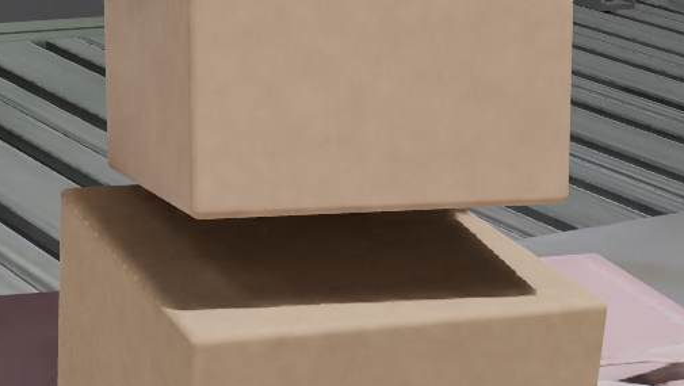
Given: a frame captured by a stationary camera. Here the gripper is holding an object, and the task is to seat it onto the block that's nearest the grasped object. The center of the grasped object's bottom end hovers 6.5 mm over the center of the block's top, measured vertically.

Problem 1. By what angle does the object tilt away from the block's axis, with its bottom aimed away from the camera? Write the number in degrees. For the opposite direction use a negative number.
-9
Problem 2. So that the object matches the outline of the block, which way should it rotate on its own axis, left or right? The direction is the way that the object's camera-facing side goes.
right
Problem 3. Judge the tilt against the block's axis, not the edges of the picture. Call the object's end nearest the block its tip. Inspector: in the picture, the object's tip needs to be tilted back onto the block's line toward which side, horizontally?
Left
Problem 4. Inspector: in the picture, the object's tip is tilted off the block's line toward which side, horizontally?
Right
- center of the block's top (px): [317, 240]
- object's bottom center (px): [319, 185]
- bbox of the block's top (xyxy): [56, 168, 615, 338]
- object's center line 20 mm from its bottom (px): [319, 11]
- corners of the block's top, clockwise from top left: [56, 185], [410, 168], [615, 302], [190, 338]
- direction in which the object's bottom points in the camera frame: [0.00, 0.98, 0.18]
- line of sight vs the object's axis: 83°
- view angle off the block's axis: 72°
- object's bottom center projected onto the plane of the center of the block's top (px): [316, 238]
